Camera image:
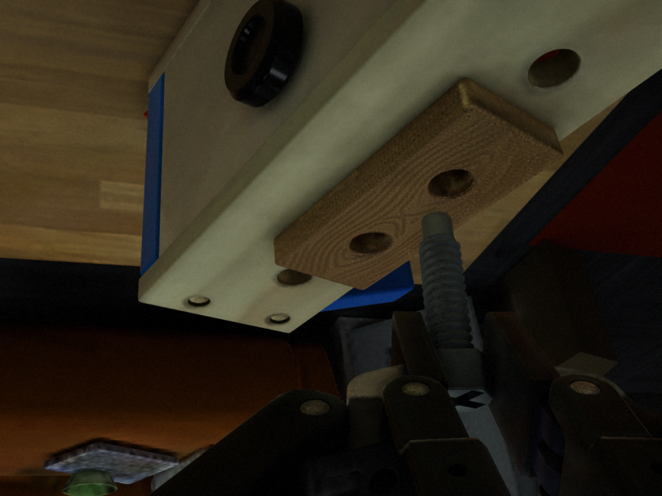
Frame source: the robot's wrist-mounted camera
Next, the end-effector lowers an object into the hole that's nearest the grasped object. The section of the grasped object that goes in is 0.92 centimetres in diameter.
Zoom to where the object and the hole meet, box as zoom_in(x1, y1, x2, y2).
zoom_in(310, 150, 500, 340)
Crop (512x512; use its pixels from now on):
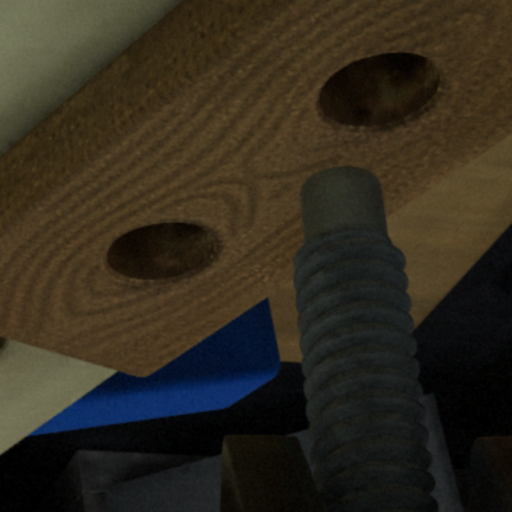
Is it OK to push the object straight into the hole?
No. Swing the object's tail end 5° to the right, pivoting on its leading end. Shift the object 6.4 mm to the right and 4.3 mm away from the viewer. Then guide it straight in.
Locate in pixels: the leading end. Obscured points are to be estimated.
(339, 186)
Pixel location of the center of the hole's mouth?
(380, 93)
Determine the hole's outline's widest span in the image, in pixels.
123
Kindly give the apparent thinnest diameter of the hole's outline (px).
69
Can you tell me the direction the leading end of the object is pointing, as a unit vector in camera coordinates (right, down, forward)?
[-0.01, -0.85, 0.53]
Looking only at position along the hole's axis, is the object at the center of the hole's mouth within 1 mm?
no
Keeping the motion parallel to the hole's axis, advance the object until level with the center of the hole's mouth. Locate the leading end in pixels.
(316, 85)
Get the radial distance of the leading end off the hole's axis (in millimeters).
7.7
